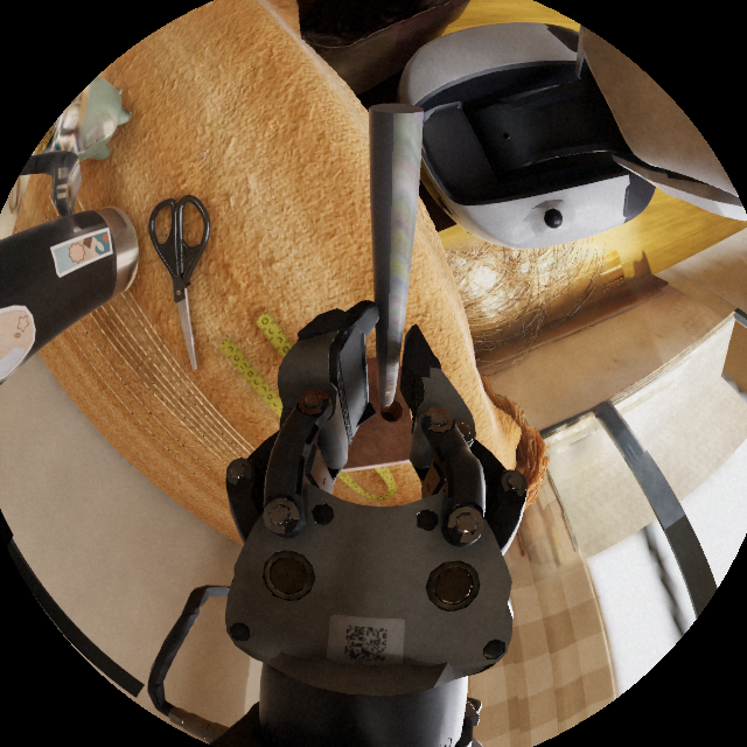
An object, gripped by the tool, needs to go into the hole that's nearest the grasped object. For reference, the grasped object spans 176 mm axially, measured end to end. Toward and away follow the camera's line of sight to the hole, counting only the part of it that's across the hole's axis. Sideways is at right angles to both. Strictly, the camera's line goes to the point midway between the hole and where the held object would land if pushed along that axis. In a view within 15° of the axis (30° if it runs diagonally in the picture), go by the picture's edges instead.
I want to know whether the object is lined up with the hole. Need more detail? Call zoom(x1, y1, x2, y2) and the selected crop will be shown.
zoom(320, 330, 440, 450)
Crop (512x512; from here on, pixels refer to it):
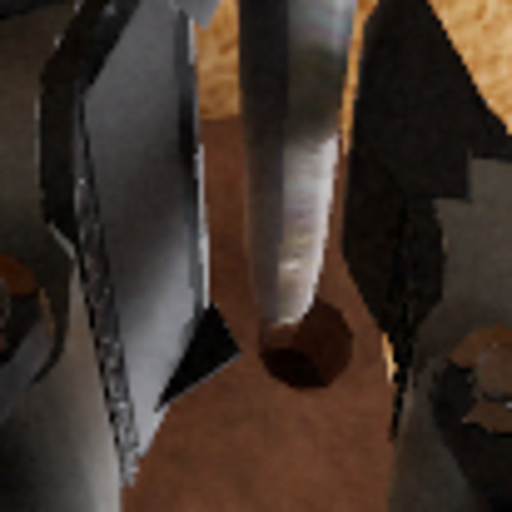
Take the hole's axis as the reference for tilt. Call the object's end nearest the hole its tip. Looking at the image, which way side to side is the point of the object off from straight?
Right
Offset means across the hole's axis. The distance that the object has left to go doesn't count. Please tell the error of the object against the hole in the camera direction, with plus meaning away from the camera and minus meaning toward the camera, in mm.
+5.7 mm
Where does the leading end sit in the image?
[282, 296]
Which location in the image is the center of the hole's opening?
[305, 342]
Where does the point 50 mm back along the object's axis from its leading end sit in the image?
[289, 173]
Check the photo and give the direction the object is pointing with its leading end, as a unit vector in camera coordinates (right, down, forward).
[0.03, 0.40, 0.92]
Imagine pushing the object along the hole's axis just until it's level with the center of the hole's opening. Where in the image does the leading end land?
[282, 297]
